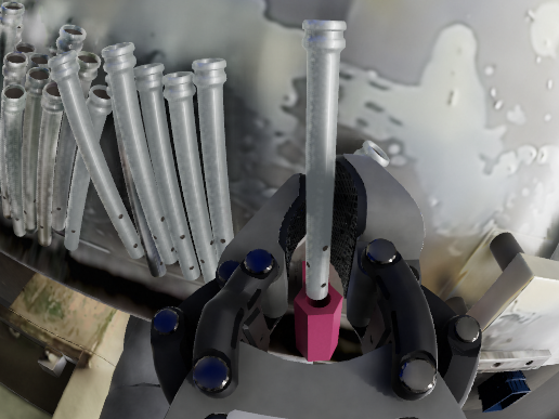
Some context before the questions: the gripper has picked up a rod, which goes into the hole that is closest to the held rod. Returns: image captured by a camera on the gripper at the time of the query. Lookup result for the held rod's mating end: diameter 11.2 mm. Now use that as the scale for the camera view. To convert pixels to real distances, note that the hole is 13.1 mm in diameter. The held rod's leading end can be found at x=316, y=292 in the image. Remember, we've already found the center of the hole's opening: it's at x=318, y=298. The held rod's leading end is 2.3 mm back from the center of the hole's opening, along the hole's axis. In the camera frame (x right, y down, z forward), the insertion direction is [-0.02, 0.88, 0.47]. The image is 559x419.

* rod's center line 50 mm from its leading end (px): x=319, y=214
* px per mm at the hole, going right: 1.9
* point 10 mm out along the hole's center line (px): x=318, y=285
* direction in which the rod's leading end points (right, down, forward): [-0.02, 0.88, 0.47]
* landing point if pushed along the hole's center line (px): x=316, y=295

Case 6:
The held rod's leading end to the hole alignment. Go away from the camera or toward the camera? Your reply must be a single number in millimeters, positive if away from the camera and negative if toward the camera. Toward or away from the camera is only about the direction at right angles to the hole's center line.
-2.1

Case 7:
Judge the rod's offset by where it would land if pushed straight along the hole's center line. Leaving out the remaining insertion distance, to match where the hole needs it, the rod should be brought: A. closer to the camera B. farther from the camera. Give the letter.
A
